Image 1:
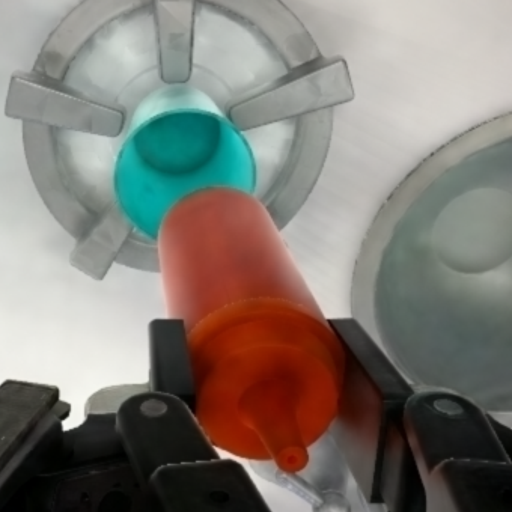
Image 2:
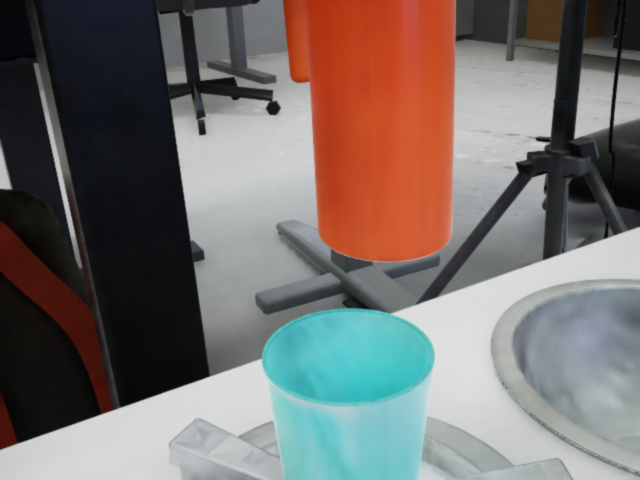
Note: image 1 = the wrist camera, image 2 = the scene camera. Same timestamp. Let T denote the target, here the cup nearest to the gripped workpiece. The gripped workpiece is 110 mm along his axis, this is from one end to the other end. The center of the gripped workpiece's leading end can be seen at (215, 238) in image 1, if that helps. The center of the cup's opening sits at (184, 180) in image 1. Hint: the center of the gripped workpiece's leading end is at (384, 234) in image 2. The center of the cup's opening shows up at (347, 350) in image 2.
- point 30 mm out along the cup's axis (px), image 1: (189, 209)
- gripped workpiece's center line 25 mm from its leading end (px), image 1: (222, 275)
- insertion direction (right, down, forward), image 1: [0.05, -0.43, 0.90]
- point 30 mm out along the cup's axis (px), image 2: (344, 254)
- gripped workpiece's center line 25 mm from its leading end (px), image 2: (386, 142)
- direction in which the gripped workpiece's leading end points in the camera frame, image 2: [0.02, 0.90, 0.43]
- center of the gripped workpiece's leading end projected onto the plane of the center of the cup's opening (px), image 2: (385, 345)
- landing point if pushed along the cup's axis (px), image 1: (206, 201)

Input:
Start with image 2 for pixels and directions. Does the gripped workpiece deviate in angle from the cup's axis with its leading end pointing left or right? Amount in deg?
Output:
1.3 deg left

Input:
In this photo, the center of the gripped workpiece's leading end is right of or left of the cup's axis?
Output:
right

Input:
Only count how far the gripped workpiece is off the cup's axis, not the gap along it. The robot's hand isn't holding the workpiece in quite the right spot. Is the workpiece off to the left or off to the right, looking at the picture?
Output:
It's off to the right.

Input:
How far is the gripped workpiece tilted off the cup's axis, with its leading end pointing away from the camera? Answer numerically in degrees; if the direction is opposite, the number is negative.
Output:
1.3

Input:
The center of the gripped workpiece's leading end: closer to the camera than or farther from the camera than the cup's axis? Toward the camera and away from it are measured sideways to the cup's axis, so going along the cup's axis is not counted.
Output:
farther

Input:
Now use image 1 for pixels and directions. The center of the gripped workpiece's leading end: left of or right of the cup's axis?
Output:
right

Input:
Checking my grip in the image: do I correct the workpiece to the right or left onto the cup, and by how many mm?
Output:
Left, 5.7 mm
